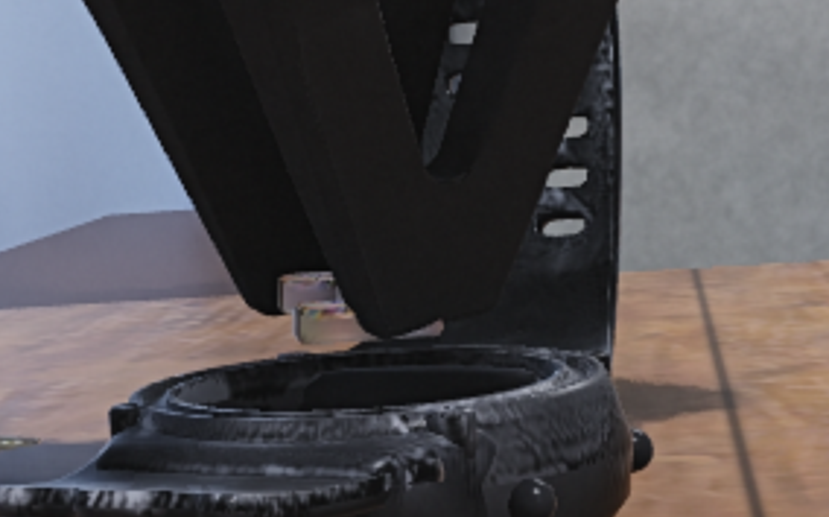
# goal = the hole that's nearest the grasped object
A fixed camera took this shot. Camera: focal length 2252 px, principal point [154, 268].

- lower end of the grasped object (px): [351, 323]
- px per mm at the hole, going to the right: 10.6
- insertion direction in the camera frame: [0.08, 0.99, 0.09]
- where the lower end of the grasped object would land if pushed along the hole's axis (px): [355, 378]
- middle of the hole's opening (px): [364, 379]
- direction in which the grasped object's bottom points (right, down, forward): [0.01, 0.97, 0.24]
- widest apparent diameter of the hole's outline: 382 px
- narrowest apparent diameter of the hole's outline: 54 px
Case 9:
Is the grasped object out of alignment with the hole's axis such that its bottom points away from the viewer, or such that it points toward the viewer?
away
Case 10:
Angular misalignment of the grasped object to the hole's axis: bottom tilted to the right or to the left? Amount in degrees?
left, 4°
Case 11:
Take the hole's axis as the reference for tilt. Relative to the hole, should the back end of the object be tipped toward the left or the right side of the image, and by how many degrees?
Toward the left side, 4 degrees
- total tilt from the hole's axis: 10°
